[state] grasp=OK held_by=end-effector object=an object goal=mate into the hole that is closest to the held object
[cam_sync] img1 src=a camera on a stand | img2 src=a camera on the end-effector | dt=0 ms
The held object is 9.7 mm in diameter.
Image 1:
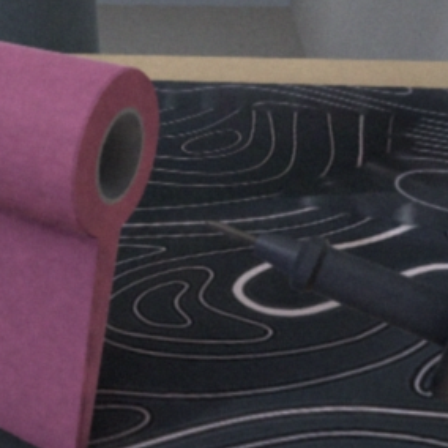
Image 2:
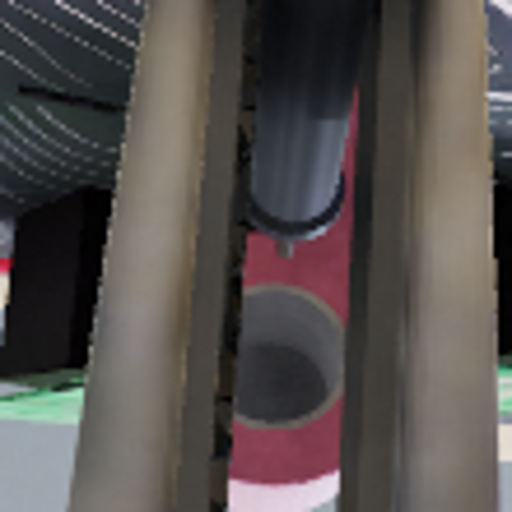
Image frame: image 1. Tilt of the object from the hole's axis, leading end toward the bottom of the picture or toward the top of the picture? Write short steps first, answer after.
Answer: Leading end at [203, 220]
30 mm back along its center line: [375, 291]
If it were straight, that would be at [383, 273]
The difference has a component of 19.8 px toward the bottom of the picture
At about 6.42 px/mm, that's 19.8 / 6.42 = 3.1 mm
Its back end leans asin(3.1 / 30) = 6° that way, so its leading end points toward the top of the picture
Answer: up

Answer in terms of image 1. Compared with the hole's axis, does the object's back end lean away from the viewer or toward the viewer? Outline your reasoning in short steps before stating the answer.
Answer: If it were straight, the object would be seen about 74° from end-on
It's seen about 78° from end-on
Its back end leans 78 - 74 = 4° away from the viewer, so its leading end points toward the viewer
Answer: away

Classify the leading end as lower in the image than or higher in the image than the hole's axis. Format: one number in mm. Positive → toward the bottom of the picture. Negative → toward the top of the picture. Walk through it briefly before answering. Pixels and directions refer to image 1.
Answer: Leading end at [203, 220], hole at [121, 156]
Gap along the axis ≈ 16.3 mm
Pushed straight in, it lands at [122, 196]
Its miss has a component of 37.8 px toward the bottom of the picture
Scale that way ≈ 5.57 px/mm
Offset = 37.8 / 5.57 = 6.8 mm
Answer: 6.8

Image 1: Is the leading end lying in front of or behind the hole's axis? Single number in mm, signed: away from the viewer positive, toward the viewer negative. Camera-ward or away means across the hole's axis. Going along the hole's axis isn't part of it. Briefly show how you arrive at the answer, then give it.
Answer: Leading end at [203, 220], hole at [121, 156]
Gap along the axis ≈ 16.3 mm
Pushed straight in, it lands at [122, 196]
Its miss has a component of 10.8 px away from the viewer
Scale that way ≈ 2.36 px/mm
Offset = 10.8 / 2.36 = 4.6 mm
Answer: 4.6

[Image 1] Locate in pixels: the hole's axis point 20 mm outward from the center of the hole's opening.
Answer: [228, 185]

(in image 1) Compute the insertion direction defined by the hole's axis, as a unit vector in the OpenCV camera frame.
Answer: [-0.88, -0.30, 0.38]

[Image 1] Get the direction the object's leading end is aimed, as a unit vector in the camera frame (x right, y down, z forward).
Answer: [-0.87, -0.39, 0.30]

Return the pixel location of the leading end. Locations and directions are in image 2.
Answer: [284, 256]

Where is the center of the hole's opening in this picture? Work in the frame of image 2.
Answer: [273, 356]

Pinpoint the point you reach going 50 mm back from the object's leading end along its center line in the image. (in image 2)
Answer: [310, 42]

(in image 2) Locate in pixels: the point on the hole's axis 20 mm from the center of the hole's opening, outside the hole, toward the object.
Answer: [276, 325]

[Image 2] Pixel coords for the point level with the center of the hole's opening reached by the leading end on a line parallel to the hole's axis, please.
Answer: [281, 287]

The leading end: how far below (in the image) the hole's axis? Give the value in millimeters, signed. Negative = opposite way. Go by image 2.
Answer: -8.2

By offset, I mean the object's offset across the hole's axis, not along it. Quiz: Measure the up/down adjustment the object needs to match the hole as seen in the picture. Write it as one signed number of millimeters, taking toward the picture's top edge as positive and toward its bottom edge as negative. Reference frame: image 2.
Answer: -8.2 mm
